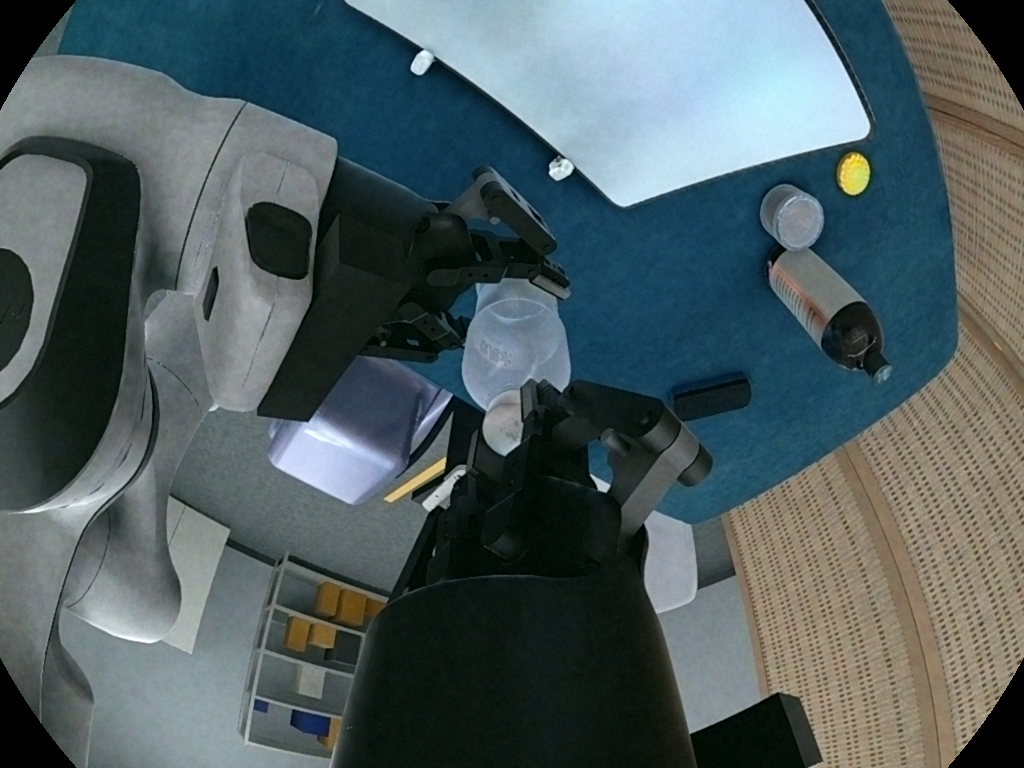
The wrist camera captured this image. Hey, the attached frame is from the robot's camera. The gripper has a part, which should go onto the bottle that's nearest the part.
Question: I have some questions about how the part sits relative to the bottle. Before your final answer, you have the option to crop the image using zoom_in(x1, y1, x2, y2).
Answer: zoom_in(470, 340, 590, 460)
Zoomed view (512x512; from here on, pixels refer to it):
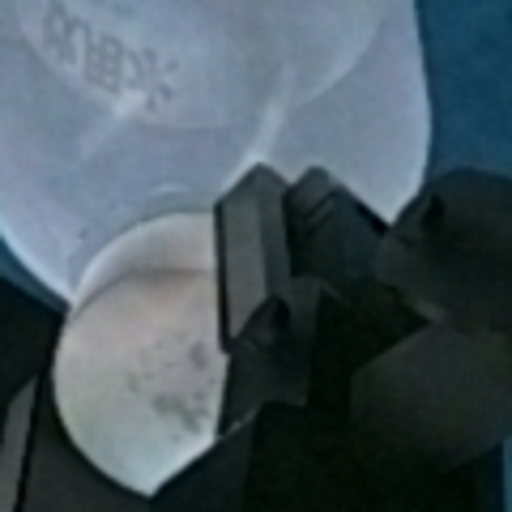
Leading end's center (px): [197, 330]
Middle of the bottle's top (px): [195, 282]
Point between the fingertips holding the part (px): [197, 358]
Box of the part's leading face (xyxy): [71, 213, 324, 440]
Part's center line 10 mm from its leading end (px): [190, 369]
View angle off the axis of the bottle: 47°
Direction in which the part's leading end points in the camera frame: [0.08, -0.36, 0.93]
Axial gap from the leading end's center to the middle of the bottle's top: 8 mm
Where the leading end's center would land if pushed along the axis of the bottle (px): [197, 282]
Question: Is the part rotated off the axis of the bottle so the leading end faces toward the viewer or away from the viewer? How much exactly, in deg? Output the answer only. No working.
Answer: Away, 22°
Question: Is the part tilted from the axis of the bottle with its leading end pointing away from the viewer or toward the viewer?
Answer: Away
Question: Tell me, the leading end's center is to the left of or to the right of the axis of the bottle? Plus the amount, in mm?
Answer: 0 mm
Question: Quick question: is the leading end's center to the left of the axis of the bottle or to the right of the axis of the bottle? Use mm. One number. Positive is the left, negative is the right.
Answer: 0
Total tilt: 23°
